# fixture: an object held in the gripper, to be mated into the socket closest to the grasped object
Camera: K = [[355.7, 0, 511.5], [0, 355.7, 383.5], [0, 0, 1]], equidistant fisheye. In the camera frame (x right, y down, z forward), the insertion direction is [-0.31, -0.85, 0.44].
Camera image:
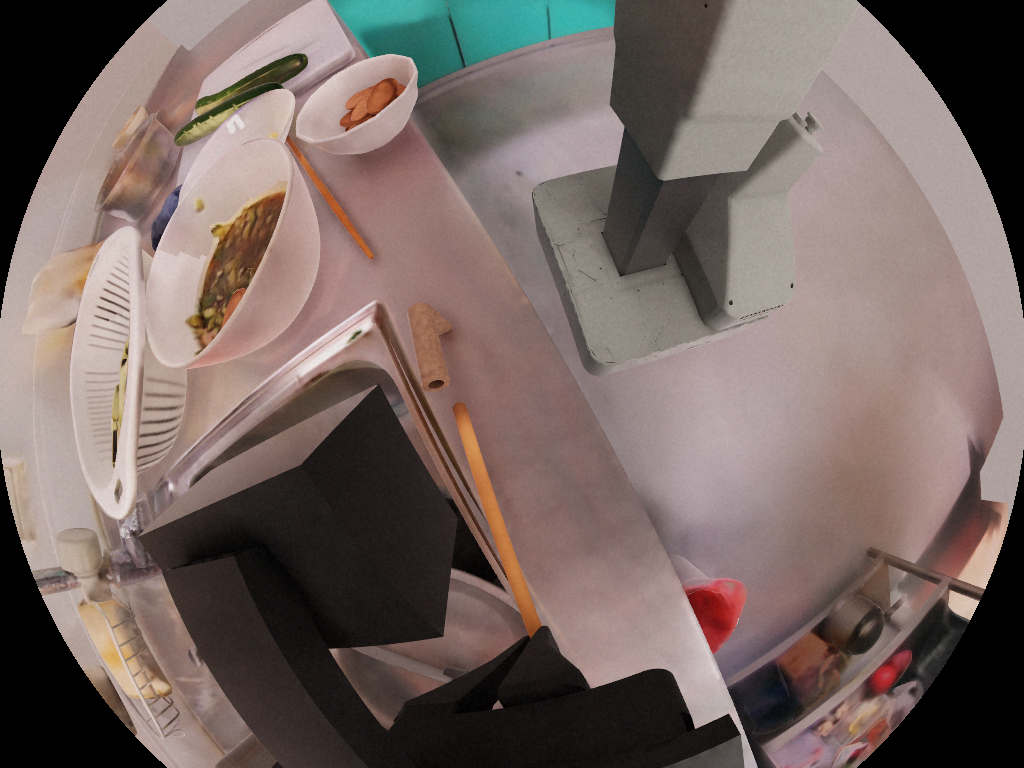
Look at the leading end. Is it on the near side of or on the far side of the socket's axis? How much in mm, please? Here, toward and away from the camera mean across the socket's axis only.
Far side, 11.5 mm
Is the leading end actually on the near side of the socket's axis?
No
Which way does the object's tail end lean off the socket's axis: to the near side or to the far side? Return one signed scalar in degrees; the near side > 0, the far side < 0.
-1
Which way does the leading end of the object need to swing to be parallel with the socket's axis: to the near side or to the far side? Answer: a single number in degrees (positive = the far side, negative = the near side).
+1
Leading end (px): (458, 404)
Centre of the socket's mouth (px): (436, 384)
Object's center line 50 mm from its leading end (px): (488, 500)
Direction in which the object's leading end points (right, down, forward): [-0.32, -0.85, 0.42]
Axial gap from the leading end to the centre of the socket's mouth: 7.9 mm
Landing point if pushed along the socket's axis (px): (454, 391)
